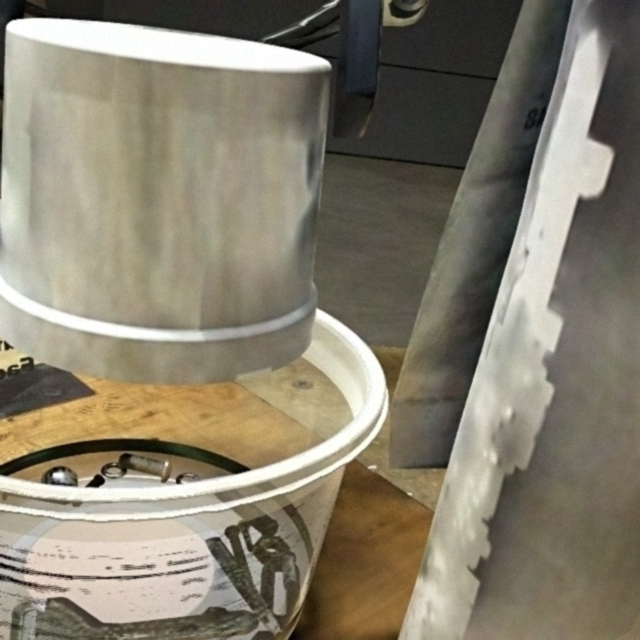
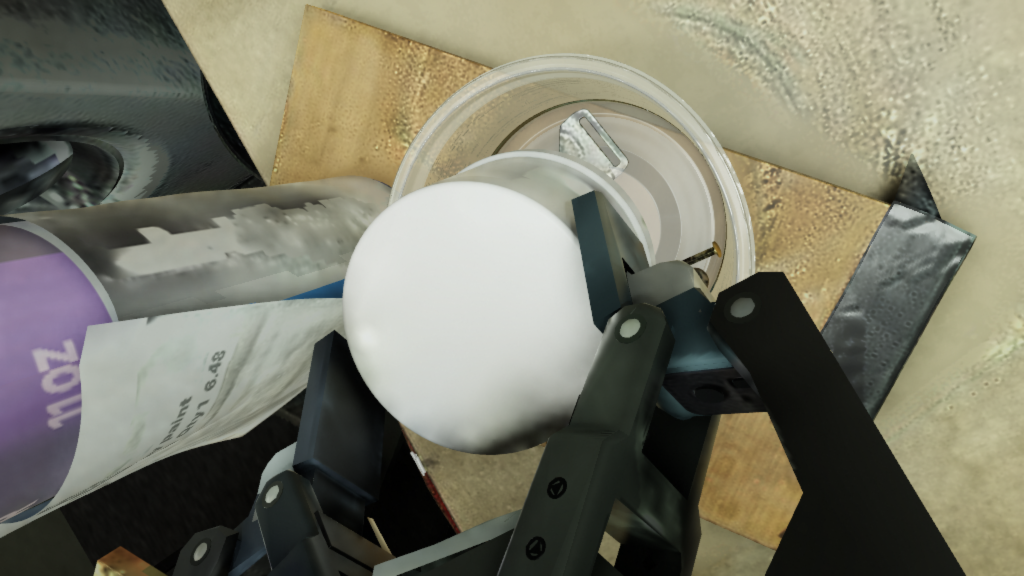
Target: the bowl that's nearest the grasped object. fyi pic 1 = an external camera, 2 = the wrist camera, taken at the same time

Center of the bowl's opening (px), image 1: [133, 350]
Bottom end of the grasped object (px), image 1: [158, 314]
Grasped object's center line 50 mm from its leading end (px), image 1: [173, 87]
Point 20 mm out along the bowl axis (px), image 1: [138, 268]
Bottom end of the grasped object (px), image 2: [535, 269]
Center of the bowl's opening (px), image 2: [555, 254]
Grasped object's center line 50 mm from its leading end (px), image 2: [480, 314]
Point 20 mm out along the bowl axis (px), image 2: [537, 266]
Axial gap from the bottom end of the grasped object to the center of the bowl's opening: 9 mm
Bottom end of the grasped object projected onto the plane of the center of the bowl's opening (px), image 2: [543, 264]
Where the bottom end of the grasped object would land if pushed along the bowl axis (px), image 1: [155, 350]
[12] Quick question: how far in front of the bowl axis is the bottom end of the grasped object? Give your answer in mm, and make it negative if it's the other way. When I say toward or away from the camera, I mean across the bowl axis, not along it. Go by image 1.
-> 0
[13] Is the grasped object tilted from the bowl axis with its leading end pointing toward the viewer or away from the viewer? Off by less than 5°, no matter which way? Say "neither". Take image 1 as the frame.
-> neither
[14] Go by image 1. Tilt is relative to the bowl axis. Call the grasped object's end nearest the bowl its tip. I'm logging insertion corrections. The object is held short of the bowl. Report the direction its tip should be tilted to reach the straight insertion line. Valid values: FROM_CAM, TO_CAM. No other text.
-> FROM_CAM
